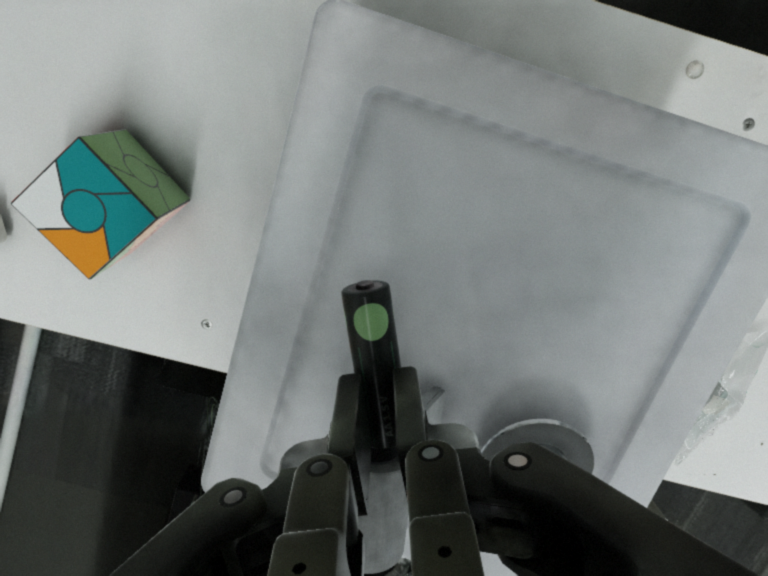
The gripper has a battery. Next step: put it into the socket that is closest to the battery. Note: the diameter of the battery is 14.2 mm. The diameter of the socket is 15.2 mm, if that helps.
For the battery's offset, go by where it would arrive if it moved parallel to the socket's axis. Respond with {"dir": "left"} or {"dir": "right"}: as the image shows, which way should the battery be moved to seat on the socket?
{"dir": "left"}
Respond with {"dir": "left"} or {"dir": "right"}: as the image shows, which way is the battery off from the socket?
{"dir": "right"}
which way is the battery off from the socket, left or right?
right
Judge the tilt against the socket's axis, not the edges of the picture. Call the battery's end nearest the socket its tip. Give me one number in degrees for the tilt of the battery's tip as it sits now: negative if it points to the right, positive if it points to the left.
-13.5°
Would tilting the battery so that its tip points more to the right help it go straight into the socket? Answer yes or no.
no
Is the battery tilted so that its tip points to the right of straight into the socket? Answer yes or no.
yes
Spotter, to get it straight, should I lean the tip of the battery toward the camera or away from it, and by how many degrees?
Away from the camera, 2.6°
